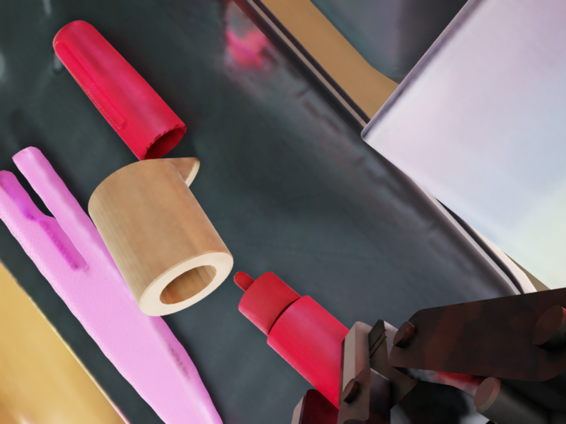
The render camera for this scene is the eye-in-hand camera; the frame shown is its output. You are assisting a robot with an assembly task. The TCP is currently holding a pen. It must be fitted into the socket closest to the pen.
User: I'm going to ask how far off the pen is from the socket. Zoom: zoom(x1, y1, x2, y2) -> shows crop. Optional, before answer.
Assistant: zoom(130, 154, 400, 424)
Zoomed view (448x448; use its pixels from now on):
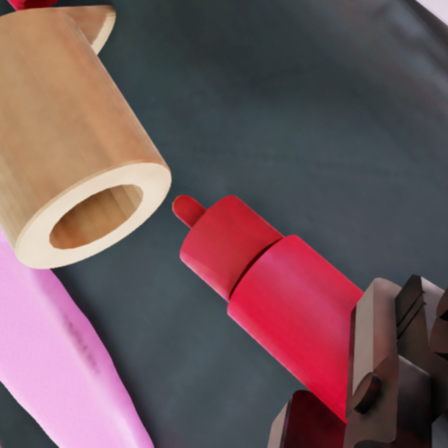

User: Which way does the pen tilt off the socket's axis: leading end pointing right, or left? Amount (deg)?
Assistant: 15° left

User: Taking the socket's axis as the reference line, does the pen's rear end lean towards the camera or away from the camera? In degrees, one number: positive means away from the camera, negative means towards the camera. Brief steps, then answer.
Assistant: If it were straight, the pen would be seen about 68° from end-on
It's seen about 67° from end-on
Its rear end leans 68 - 67 = 1° towards the camera, so its leading end points away from the camera
Answer: -1

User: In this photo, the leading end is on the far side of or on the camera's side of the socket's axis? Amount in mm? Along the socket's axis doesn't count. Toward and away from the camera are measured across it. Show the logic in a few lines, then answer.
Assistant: Leading end at (175, 199), socket at (97, 217)
Gap along the axis ≈ 0.6 mm
Pushed straight in, it lands at (174, 196)
Its miss has a component of 23.0 px away from the camera
Scale that way ≈ 2.15 px/mm
Offset = 23.0 / 2.15 = 10.7 mm
Answer: 10.7 mm to the far side
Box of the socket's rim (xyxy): [49, 184, 143, 249]
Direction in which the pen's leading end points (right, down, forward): [-0.72, -0.57, 0.39]
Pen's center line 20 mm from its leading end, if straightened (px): (231, 287)
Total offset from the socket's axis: 17.3 mm
